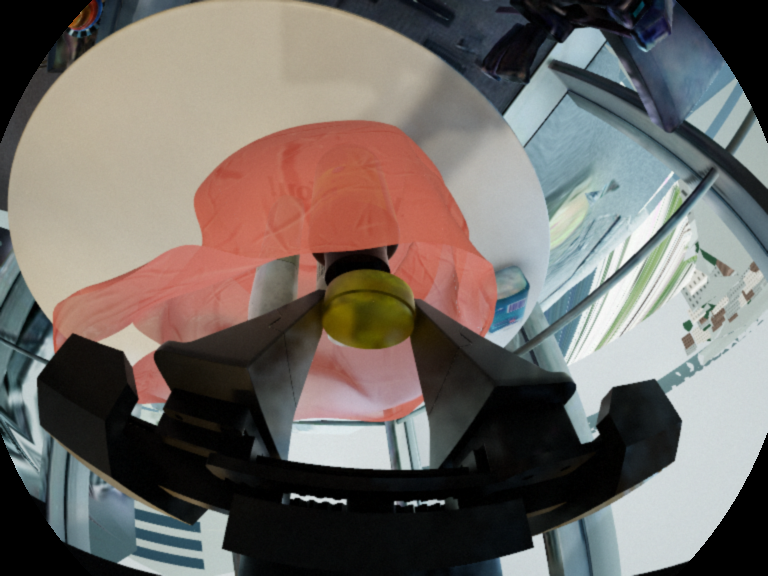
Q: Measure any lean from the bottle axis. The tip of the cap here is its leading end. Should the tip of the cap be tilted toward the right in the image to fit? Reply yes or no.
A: no

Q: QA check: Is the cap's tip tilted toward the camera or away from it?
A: The tip is tilted 2° away from the camera.

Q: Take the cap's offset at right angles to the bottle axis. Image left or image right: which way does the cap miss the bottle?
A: Image right
